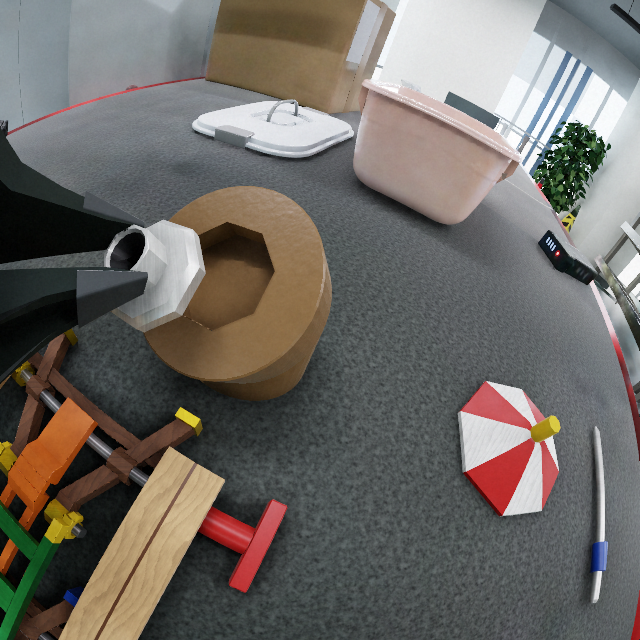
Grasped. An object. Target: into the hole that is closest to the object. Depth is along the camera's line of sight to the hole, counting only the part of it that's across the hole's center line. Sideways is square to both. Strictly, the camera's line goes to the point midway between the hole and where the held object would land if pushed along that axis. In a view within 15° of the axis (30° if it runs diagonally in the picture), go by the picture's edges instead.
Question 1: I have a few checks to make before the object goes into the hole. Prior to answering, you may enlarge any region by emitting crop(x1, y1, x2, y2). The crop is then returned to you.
crop(40, 180, 340, 480)
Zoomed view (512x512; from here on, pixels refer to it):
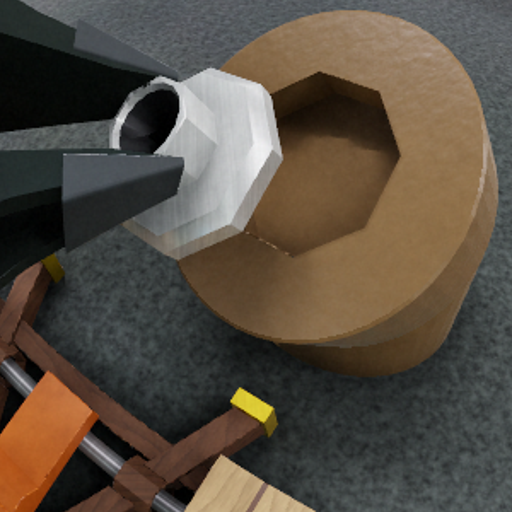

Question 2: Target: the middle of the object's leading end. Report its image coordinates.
[198, 163]

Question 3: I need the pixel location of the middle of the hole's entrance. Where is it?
[305, 158]

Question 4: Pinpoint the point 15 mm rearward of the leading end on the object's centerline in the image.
[164, 137]

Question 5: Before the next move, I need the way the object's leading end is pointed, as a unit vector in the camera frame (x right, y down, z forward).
[0.10, 0.29, 0.95]

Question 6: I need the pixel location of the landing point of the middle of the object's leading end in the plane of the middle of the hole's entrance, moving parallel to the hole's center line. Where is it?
[238, 188]

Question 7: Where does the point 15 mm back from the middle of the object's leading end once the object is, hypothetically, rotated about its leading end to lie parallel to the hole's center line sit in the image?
[163, 142]

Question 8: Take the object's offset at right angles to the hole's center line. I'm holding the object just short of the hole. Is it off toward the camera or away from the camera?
It's off away from the camera.

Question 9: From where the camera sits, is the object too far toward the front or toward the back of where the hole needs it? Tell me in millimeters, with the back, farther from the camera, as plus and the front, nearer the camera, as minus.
+12.9 mm

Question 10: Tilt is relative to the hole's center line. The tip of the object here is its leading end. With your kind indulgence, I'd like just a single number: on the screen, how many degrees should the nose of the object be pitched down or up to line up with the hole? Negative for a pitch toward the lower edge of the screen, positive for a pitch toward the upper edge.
+4°

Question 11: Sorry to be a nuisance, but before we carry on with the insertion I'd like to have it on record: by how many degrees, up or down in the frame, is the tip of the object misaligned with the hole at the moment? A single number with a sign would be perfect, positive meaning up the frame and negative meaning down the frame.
-4°
